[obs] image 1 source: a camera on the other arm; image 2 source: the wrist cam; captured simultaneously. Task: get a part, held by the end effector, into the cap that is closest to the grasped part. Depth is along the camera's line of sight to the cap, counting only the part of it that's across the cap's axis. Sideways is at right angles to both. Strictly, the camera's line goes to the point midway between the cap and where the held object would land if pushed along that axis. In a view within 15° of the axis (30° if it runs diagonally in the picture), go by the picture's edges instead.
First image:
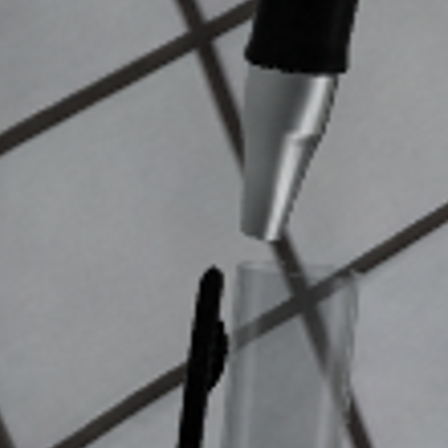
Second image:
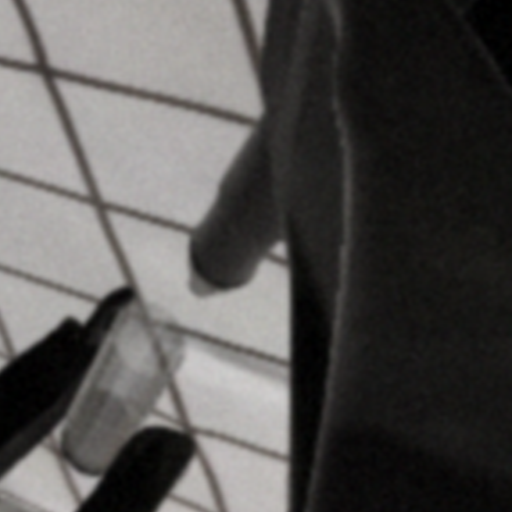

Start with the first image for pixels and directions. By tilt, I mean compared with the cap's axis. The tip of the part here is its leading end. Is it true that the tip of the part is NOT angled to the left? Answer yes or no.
no
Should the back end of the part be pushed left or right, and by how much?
Left, 6°
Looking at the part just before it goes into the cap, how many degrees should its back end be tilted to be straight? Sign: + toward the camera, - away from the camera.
-7°
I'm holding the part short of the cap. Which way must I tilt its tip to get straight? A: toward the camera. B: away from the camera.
A
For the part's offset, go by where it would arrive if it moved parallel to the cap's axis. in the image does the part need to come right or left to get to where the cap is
right
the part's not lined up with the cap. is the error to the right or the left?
to the left
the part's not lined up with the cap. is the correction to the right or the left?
to the right
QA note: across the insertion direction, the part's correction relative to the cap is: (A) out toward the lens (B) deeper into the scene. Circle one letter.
A
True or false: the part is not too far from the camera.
False
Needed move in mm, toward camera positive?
10 mm
